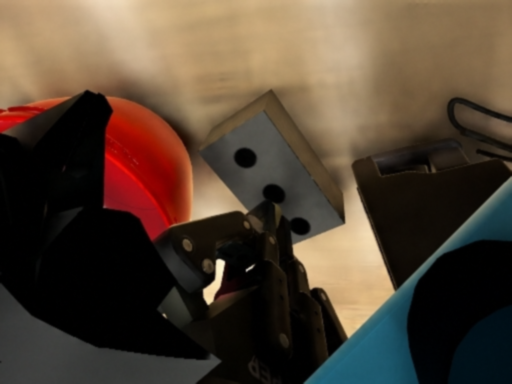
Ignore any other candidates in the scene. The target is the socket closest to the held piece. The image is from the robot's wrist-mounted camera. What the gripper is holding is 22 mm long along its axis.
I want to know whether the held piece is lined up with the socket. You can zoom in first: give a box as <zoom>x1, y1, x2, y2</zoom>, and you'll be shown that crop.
<zoom>210, 150, 310, 250</zoom>
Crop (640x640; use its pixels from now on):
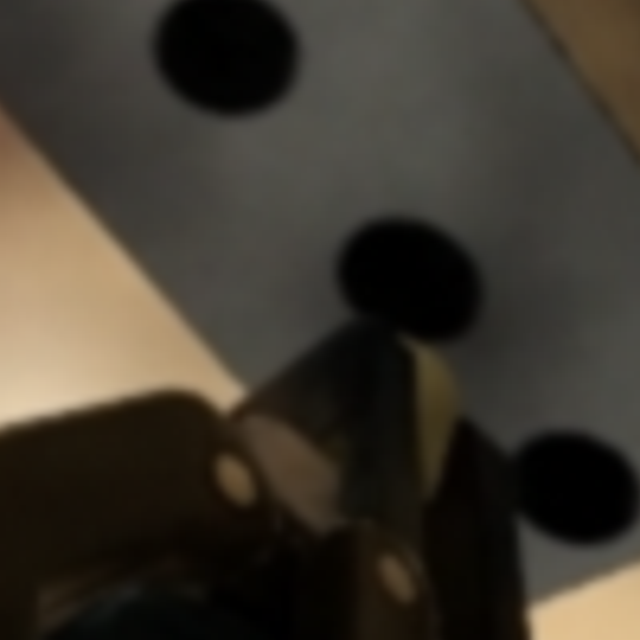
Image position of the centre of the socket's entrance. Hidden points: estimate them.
(409, 283)
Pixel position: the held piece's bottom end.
(399, 378)
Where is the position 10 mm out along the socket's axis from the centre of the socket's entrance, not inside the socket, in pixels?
(397, 343)
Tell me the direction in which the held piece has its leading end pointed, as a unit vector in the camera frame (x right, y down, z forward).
[0.27, -0.65, 0.71]
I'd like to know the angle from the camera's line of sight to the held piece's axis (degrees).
46 deg
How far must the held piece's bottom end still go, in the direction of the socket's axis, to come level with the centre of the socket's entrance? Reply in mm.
6.2 mm
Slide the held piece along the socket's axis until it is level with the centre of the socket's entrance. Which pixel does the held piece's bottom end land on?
(406, 340)
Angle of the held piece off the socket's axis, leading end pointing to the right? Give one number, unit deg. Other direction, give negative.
6
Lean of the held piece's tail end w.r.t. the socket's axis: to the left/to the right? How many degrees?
Left, 6 deg
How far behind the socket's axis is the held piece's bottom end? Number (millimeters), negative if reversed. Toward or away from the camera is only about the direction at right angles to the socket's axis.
7.1
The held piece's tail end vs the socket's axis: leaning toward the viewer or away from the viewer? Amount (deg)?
Away, 7 deg
